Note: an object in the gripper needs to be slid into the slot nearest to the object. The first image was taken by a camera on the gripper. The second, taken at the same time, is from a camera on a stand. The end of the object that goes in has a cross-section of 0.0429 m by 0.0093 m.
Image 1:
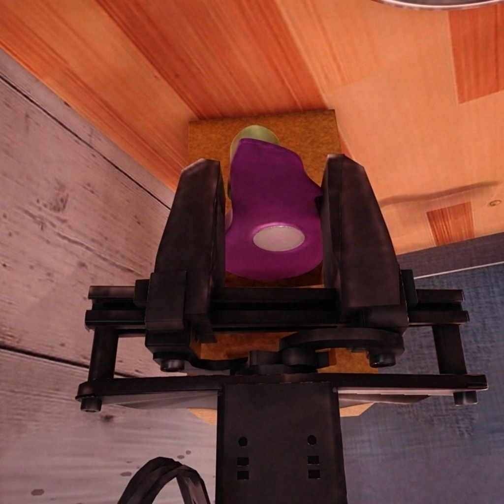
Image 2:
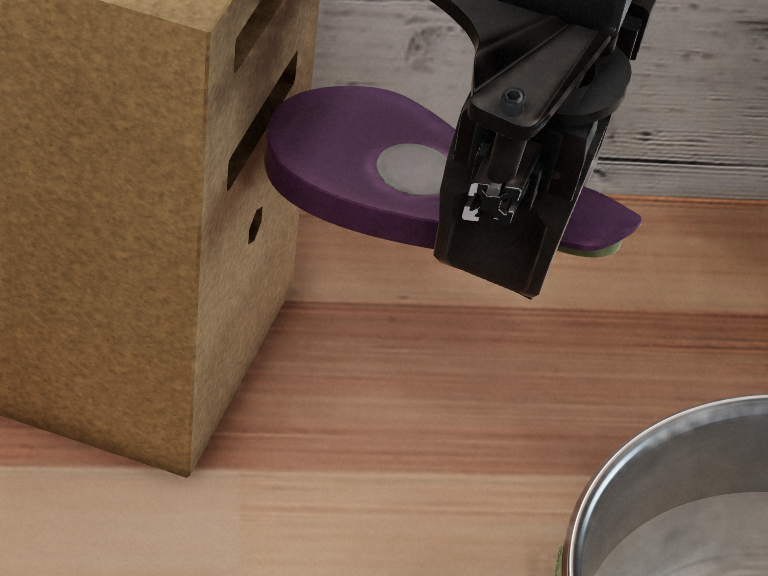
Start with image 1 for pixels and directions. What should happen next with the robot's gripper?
Twist the object 2 degrees counterclockwise, as seen from its back end. Move the object 1 mm right and 2 mm towards the camera. Then push it straight in.
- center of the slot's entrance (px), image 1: [273, 277]
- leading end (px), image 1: [270, 271]
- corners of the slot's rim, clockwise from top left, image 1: [221, 269], [323, 262], [326, 284], [221, 292]
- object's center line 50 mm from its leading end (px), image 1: [264, 209]
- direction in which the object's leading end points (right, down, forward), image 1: [0.08, 0.44, 0.89]
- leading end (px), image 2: [270, 126]
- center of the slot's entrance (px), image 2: [263, 119]
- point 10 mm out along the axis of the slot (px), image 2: [303, 131]
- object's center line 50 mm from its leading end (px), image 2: [476, 189]
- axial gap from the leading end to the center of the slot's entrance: 2 mm
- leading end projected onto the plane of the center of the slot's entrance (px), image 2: [263, 124]
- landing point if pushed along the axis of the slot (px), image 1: [271, 272]

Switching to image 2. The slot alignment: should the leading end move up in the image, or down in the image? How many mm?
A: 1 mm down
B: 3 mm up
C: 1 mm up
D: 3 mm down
C

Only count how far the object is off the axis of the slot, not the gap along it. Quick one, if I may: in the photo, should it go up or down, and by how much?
Up, 1 mm
